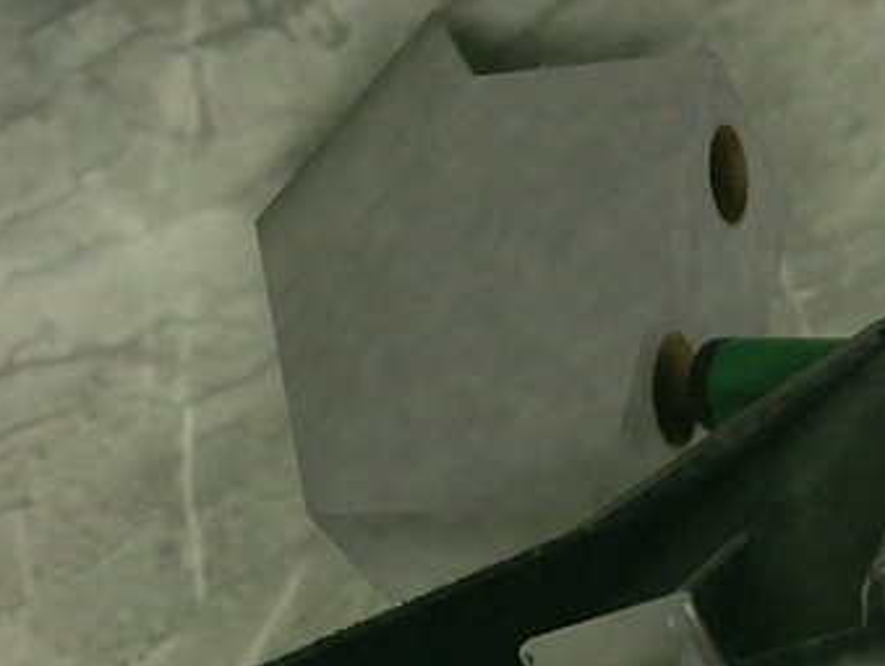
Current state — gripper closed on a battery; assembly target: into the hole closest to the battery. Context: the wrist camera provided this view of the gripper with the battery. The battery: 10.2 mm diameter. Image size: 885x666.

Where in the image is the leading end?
[714, 385]

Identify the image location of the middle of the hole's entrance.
[676, 391]

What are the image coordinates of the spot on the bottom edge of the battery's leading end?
[714, 435]

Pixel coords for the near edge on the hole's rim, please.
[653, 392]

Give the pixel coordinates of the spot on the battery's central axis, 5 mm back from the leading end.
[751, 386]

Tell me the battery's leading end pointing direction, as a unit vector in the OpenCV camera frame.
[-0.77, 0.09, 0.63]

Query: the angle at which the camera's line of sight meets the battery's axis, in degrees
50°

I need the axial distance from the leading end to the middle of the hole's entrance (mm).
5 mm

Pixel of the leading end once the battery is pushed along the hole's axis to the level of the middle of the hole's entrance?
[675, 387]

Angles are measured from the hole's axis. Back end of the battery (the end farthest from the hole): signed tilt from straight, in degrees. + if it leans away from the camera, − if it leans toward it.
-17°

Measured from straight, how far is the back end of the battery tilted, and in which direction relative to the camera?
17°, toward the camera
